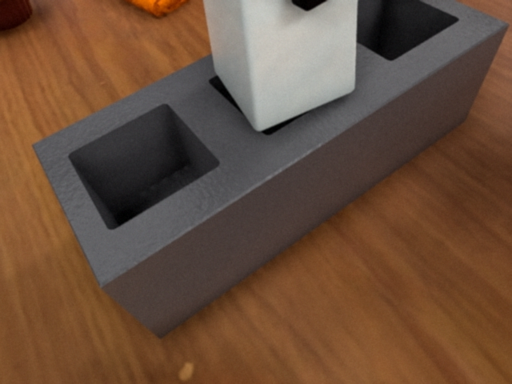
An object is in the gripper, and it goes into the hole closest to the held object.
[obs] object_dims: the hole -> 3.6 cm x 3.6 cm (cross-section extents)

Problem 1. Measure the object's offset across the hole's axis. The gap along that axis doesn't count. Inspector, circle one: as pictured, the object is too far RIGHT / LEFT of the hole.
Right

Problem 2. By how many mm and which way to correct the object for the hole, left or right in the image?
1.1 mm left

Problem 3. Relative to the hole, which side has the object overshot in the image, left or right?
Right

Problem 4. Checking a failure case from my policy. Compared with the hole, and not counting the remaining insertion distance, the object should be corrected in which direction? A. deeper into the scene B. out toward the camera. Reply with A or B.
A

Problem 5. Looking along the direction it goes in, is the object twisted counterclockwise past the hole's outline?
No.

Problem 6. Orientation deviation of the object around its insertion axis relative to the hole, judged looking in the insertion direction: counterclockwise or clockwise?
clockwise
